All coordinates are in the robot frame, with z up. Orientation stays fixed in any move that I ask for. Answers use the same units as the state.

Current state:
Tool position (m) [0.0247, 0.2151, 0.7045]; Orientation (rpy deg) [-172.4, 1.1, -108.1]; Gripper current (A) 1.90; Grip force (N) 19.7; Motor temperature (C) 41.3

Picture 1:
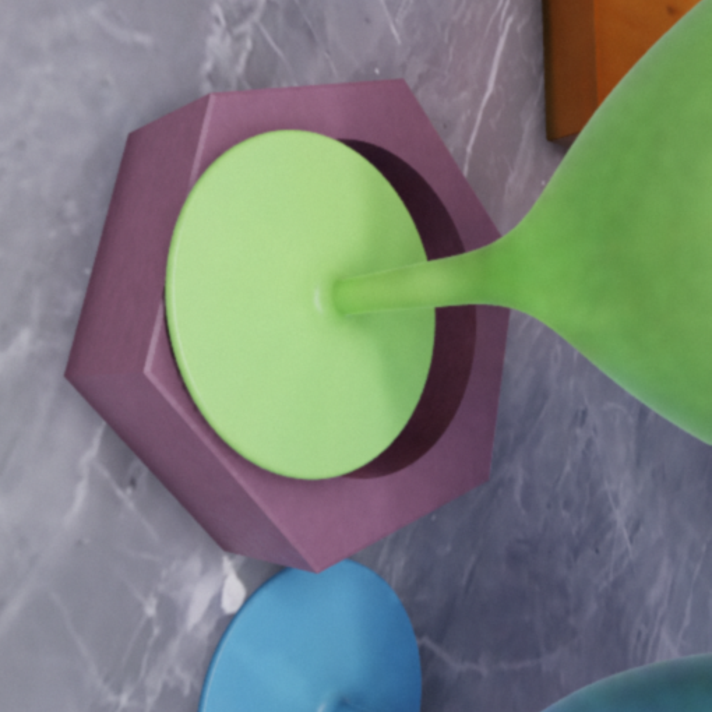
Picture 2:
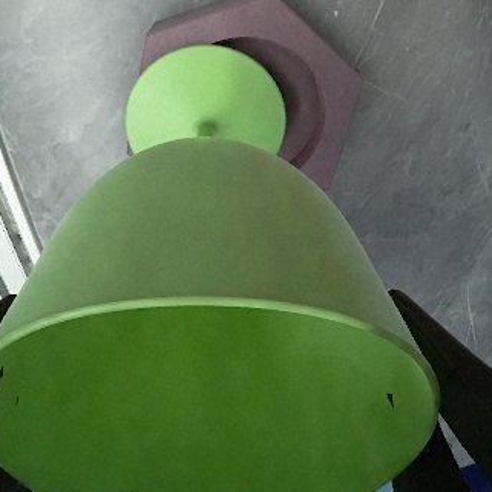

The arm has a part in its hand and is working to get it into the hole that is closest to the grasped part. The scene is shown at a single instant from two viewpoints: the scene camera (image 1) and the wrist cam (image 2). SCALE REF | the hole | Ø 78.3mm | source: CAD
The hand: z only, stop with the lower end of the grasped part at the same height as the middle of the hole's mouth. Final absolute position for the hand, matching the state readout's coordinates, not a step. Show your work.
Now at [0.0247, 0.2151, 0.7045]
Move by [0.0000, 0.0000, -0.0024]
x: 0.0247 + 0.0000 = 0.0247
y: 0.2151 + 0.0000 = 0.2151
z: 0.7045 - 0.0024 = 0.7021
Answer: [0.0247, 0.2151, 0.7021]
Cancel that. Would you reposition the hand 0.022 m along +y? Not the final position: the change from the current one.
[0.0000, 0.0220, 0.0000]
